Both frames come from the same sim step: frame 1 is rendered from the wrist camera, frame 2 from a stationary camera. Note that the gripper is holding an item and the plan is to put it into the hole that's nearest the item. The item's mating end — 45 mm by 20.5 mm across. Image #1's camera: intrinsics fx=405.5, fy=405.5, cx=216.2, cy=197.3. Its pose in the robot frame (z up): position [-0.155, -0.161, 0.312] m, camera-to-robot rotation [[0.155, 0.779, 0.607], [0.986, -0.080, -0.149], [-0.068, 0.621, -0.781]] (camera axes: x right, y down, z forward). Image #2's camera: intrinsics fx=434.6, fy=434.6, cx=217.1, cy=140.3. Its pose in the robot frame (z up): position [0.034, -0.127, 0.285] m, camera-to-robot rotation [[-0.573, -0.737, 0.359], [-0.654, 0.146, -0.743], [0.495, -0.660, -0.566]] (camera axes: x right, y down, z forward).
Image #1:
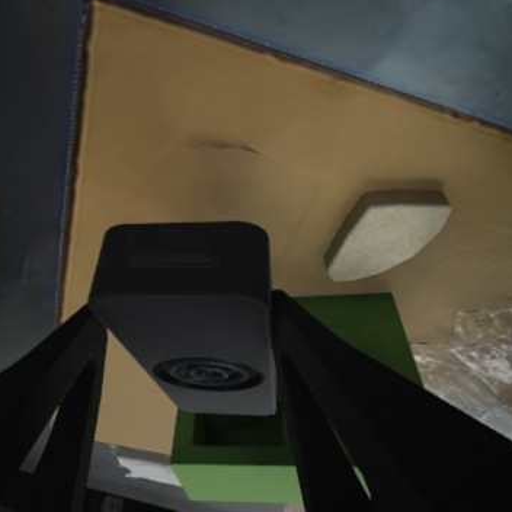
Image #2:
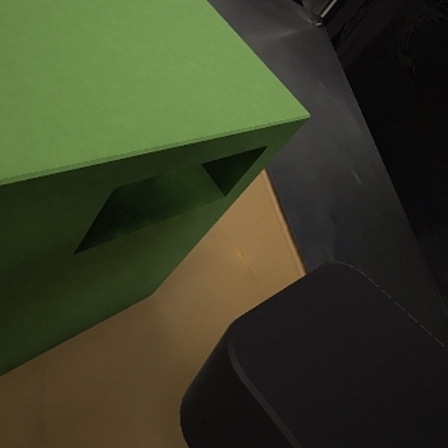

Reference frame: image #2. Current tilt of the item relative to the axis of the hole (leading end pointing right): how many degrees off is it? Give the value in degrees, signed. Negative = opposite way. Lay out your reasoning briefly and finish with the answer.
Leading end at (262, 315)
20 mm back along its center line: (342, 403)
If it were straight, that would be at (329, 412)
The difference has a component of 15.5 px right
At about 5.66 px/mm, that's 15.5 / 5.66 = 2.7 mm
Its back end leans asin(2.7 / 20) = 8° that way, so its leading end points left
Answer: -8
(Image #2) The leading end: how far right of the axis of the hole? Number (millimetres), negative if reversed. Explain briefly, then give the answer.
Leading end at (262, 315), hole at (182, 193)
Gap along the axis ≈ 30.0 mm
Pushed straight in, it lands at (180, 197)
Its miss has a component of 3.9 px left
Scale that way ≈ 4.55 px/mm
Offset = 3.9 / 4.55 = 0.9 mm
Answer: -0.9
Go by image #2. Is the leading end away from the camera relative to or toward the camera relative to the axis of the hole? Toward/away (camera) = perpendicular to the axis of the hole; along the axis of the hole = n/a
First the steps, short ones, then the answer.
Image #2: leading end at (262, 315), hole at (182, 193)
Image #1: leading end at (228, 391), hole at (237, 422)
Let g be the gap along the axis, d the offset away from image #2's camera, and s the offset to the right in image #2
s ≈ -0.9 mm
In image #2 it looks 29.0 mm out along the axis: 0.95 g + 0.31 d = 29.0
In image #1 it looks 13.6 mm out along the axis: 0.4 g + 0.82 d - 0.4 s = 13.6
Solving: g = 30.0 mm, d = 1.5 mm
Answer: Away
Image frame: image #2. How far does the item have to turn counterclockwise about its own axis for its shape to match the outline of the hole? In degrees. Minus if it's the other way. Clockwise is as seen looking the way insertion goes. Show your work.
Across its leading end, its midline runs from (243, 346) to (284, 282)
Matched to the hole, that would run from (243, 345) to (283, 282)
So it's rolled about 2° clockwise
Answer: 2
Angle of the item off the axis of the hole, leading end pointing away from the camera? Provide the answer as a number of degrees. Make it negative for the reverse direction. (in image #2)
11
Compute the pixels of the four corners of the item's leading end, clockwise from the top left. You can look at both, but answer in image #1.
(192, 368), (268, 370), (269, 416), (188, 413)
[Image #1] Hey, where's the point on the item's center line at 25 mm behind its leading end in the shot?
(222, 377)
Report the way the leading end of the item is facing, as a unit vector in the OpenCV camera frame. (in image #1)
[0.13, 0.61, 0.78]
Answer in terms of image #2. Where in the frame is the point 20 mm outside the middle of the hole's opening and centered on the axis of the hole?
(236, 269)
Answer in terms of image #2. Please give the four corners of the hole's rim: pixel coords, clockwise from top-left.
(113, 187), (270, 144), (225, 196), (73, 254)
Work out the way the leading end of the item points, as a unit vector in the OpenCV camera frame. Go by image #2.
[-0.65, -0.57, 0.51]
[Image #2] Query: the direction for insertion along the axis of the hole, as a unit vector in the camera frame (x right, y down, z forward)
[-0.57, -0.74, 0.36]
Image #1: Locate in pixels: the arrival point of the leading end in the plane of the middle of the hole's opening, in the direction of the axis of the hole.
(236, 419)
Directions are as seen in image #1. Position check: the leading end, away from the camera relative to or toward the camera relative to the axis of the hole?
Away
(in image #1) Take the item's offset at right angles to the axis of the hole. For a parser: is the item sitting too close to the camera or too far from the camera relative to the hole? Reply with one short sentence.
It is too far from the camera.
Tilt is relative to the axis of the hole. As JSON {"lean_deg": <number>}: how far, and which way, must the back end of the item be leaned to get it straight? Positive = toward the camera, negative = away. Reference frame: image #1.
{"lean_deg": -14}
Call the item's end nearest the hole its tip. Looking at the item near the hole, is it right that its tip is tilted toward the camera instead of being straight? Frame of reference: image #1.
No
